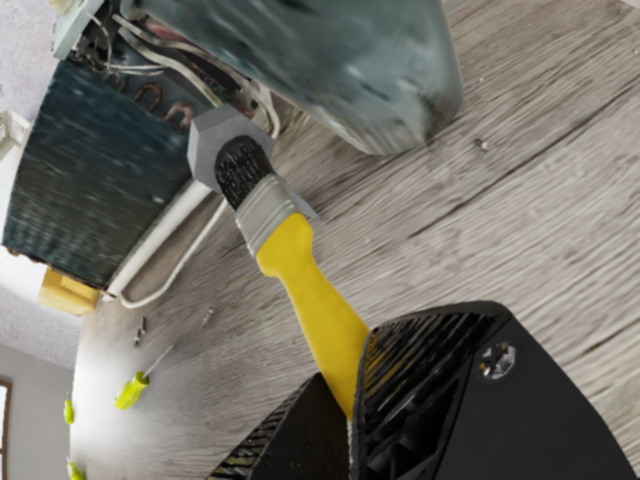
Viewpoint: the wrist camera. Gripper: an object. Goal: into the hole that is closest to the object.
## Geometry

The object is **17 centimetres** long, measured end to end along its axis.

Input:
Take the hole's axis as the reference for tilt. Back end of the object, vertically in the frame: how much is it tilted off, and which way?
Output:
11°, down
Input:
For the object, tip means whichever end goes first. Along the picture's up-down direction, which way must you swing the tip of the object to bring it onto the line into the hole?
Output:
Downward
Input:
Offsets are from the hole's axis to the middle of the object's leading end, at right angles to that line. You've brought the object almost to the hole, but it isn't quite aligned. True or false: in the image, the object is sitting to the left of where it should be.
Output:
True
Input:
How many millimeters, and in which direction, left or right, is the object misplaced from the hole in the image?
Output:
2 mm, left
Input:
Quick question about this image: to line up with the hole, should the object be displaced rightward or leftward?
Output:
It should be displaced rightward.
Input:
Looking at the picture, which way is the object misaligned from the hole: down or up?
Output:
Up
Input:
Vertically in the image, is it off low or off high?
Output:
High
